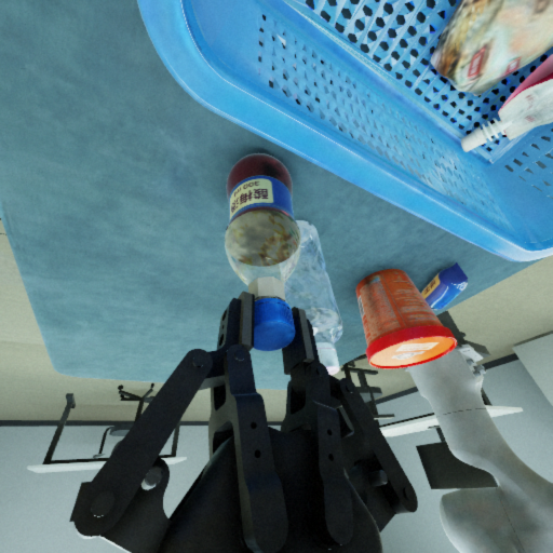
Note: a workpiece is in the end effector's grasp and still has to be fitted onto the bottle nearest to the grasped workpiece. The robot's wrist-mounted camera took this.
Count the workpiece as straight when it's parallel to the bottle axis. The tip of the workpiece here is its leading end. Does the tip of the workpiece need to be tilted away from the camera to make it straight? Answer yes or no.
no

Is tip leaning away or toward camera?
away

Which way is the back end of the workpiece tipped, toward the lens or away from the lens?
Toward the lens

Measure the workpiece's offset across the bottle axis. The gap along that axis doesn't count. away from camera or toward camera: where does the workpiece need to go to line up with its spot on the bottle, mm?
toward camera, 2.1 mm

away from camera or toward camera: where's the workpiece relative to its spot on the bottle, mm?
away from camera, 2.1 mm
